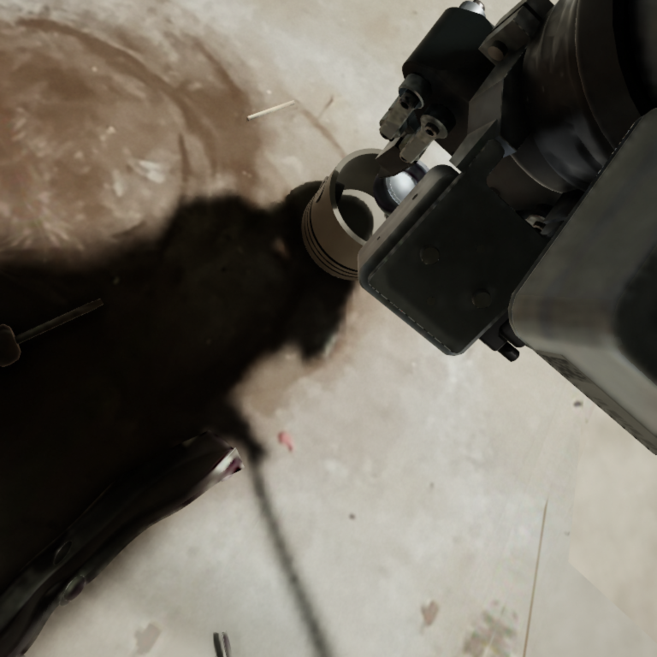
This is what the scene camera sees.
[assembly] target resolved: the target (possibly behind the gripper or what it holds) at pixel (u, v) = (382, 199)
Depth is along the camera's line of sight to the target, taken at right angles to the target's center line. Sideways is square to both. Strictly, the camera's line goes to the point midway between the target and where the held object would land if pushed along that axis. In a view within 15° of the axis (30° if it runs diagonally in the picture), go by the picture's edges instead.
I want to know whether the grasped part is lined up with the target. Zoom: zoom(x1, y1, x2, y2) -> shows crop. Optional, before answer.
zoom(280, 130, 480, 330)
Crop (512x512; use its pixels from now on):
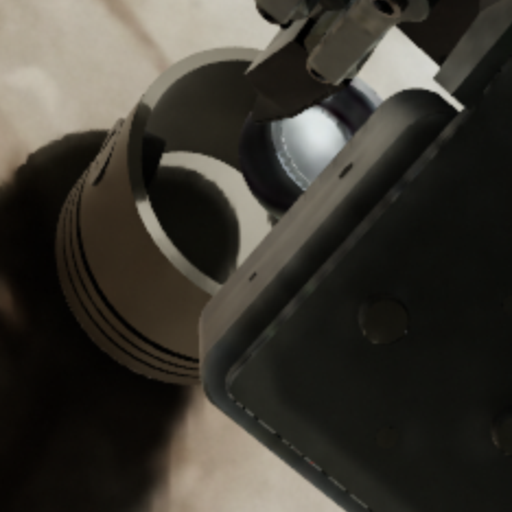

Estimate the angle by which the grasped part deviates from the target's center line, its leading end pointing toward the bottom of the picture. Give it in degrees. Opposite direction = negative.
-4

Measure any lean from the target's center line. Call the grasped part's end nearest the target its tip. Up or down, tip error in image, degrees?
Up 4°

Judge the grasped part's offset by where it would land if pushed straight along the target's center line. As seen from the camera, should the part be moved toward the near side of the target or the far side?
near

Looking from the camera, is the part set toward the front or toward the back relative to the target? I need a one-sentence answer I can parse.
It is set toward the back.
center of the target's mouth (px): (262, 178)
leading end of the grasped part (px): (299, 162)
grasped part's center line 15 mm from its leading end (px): (334, 135)
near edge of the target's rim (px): (182, 256)
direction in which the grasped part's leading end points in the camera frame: [-0.38, 0.16, 0.91]
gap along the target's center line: 5.2 mm
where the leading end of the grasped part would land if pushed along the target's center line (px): (288, 173)
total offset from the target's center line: 6.7 mm
